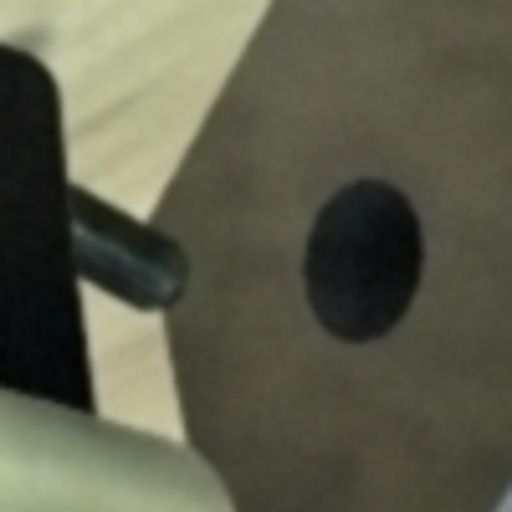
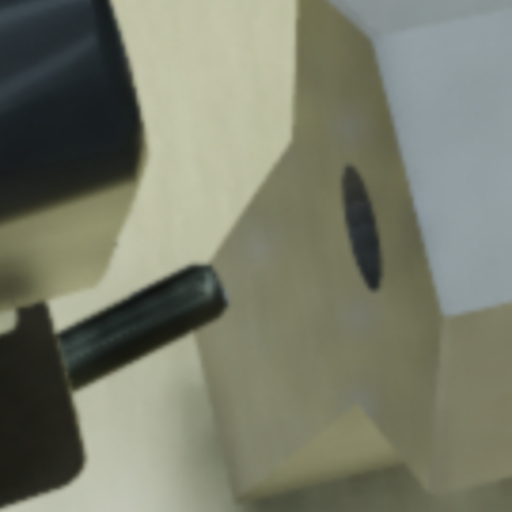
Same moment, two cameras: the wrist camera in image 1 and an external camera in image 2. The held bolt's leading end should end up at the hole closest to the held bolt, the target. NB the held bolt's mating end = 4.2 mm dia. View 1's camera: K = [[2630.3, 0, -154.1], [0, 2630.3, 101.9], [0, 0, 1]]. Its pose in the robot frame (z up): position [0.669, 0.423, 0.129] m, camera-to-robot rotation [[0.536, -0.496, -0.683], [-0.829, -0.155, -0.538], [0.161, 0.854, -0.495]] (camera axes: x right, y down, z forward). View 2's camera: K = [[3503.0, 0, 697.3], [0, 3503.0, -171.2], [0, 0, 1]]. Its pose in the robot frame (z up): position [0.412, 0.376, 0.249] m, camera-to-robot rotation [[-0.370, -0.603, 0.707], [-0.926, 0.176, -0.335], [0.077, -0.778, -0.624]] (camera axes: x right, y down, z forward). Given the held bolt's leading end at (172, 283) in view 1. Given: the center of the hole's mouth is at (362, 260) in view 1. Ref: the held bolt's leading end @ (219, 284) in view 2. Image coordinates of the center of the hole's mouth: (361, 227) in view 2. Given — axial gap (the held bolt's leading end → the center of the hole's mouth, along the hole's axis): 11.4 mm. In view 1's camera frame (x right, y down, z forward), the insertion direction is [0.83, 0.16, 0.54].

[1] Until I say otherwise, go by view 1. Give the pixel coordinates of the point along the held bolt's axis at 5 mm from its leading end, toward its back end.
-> (98, 242)

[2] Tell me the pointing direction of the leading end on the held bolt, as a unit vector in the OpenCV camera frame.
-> [0.83, 0.46, 0.32]

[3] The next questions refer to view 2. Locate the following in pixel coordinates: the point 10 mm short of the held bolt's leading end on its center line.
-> (89, 350)

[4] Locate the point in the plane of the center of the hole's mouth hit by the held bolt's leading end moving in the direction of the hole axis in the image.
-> (376, 248)

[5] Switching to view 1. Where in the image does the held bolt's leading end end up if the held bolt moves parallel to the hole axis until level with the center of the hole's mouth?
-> (327, 307)

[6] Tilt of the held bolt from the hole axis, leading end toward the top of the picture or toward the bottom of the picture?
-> down

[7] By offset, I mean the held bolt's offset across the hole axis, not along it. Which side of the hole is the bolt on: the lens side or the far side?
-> the far side

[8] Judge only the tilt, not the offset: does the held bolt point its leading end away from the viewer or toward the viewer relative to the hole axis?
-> toward

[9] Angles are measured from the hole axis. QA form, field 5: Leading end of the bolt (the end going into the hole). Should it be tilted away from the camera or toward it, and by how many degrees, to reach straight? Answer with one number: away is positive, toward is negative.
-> 12°
